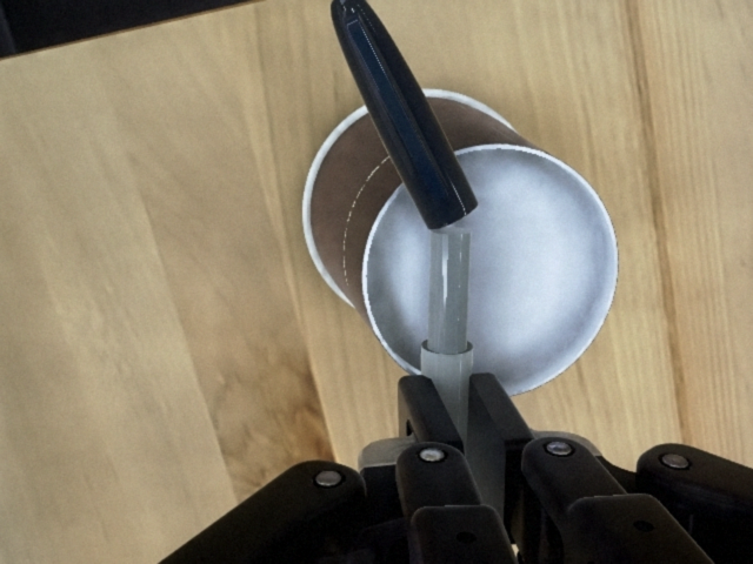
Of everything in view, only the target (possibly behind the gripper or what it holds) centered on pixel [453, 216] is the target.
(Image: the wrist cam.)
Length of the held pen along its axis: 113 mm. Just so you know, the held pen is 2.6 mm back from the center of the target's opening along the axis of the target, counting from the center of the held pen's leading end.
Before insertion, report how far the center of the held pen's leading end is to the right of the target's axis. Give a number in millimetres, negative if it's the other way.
-1.8
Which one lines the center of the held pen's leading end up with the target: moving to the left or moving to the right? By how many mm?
right, 1.8 mm
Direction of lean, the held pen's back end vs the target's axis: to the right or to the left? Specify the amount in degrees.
left, 28°
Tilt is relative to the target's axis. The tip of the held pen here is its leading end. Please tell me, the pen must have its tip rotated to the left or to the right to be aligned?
To the left.
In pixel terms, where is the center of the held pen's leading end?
(450, 230)
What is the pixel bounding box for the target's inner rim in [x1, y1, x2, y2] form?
[431, 204, 474, 228]
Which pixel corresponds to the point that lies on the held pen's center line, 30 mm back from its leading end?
(446, 359)
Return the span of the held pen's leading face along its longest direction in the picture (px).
41 px
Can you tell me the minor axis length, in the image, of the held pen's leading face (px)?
8 px
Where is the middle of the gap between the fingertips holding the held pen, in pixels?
(444, 412)
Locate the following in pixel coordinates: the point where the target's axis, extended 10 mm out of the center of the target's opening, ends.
(472, 255)
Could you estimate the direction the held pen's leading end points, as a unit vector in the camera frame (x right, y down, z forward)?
[0.01, -0.97, -0.25]
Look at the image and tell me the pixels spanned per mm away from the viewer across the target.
1.0
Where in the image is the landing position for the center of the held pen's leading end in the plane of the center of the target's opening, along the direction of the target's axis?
(445, 220)
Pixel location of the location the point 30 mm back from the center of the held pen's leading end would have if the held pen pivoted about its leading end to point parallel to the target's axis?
(508, 343)
